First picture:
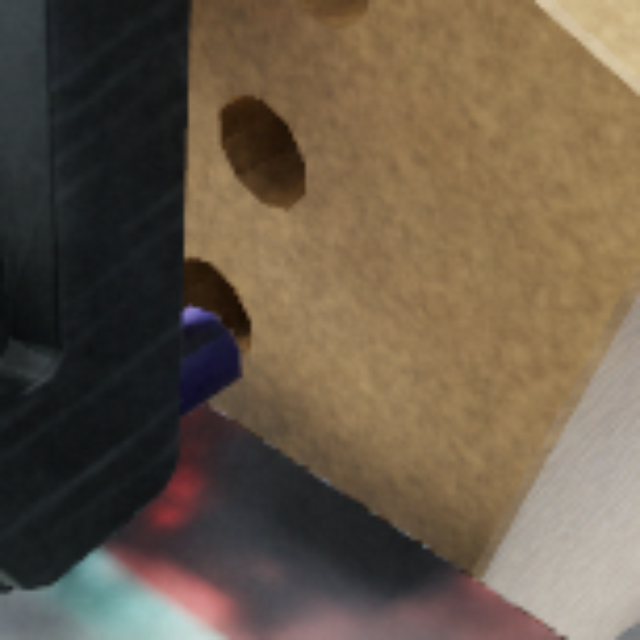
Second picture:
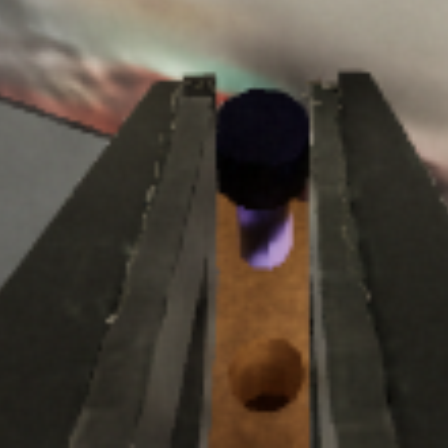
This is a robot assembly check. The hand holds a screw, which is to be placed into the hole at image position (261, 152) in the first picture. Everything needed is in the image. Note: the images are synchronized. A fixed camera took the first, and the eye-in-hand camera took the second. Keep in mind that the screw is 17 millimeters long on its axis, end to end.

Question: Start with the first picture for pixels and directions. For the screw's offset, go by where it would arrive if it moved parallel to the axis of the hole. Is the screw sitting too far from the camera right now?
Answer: Yes

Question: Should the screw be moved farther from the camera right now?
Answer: No

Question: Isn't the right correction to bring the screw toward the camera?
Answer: Yes

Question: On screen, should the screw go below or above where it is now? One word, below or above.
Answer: above
